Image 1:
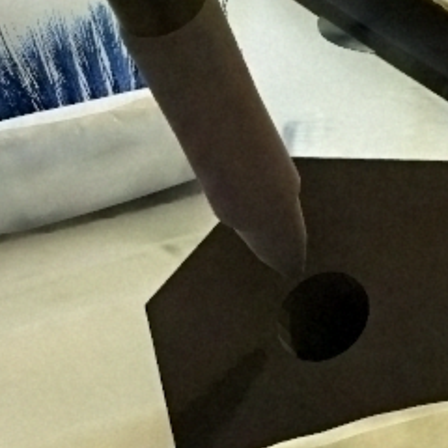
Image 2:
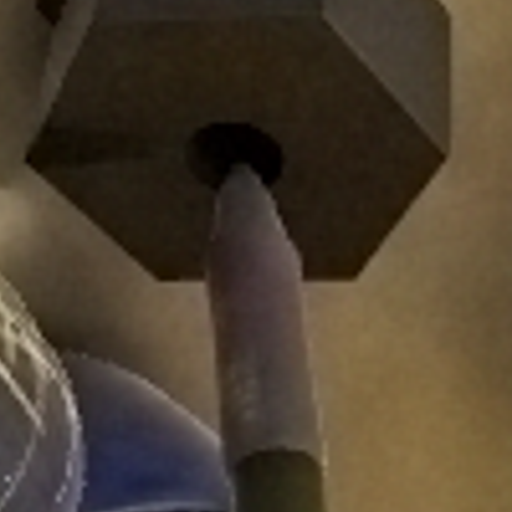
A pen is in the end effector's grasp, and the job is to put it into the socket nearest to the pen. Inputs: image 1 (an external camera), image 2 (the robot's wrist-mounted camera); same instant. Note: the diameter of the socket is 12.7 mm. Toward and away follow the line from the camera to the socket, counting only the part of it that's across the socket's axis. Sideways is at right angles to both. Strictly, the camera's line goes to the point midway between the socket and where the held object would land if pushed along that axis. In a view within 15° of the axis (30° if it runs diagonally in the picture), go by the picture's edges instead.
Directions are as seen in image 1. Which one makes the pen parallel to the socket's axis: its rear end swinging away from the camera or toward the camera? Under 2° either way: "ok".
toward
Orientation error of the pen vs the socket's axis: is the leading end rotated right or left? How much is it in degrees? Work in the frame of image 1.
left, 10°
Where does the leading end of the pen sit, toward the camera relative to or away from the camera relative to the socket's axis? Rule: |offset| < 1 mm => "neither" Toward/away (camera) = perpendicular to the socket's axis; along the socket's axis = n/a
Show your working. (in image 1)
Image 1: leading end at (294, 270), socket at (322, 316)
Image 2: leading end at (239, 169), socket at (233, 158)
Let g be the gap along the axis, d the offset away from image 1's camera, and s the offset to the right in image 1
s ≈ 1.1 mm
In image 1 it looks 6.7 mm out along the axis: 0.58 g + 0.82 d = 6.7
In image 2 it looks 1.3 mm out along the axis: 0.7 g - 0.71 d - 0.04 s = 1.3
Solving: g = 5.9 mm, d = 4.0 mm
Answer: away
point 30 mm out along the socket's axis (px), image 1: (221, 201)
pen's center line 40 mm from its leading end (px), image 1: (188, 54)
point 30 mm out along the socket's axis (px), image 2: (211, 338)
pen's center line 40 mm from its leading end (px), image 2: (269, 419)
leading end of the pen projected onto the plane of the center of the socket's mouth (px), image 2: (243, 136)
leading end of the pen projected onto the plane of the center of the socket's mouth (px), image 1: (312, 291)
